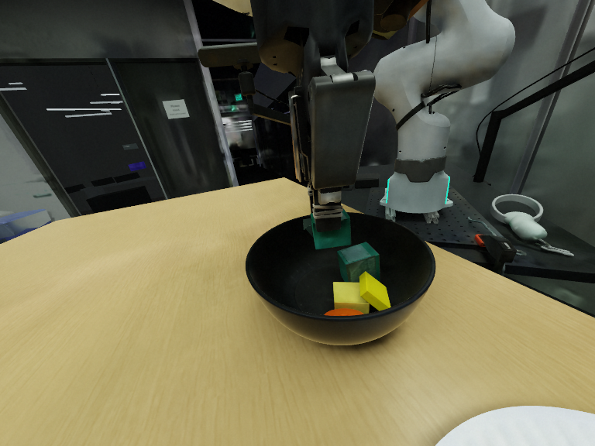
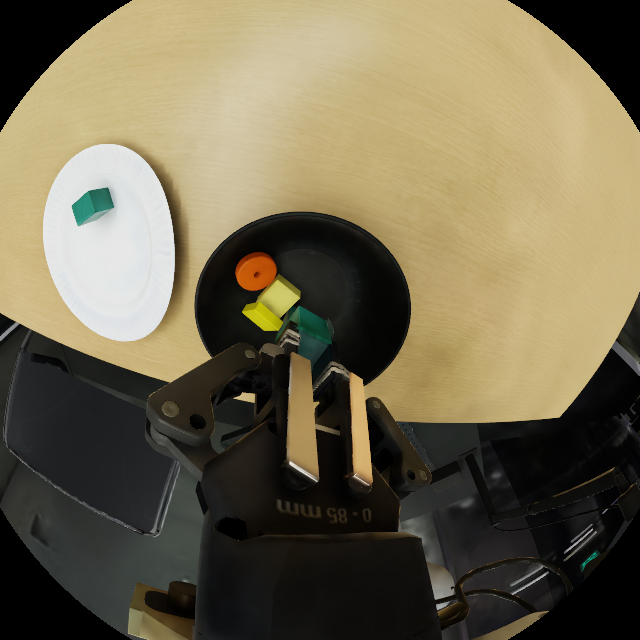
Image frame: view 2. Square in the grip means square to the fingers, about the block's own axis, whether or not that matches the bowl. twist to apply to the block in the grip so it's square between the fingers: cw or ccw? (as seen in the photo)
ccw
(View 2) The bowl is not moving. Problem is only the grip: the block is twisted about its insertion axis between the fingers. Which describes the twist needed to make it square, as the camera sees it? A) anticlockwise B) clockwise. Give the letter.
A
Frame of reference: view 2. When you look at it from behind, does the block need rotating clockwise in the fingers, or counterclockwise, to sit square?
counterclockwise
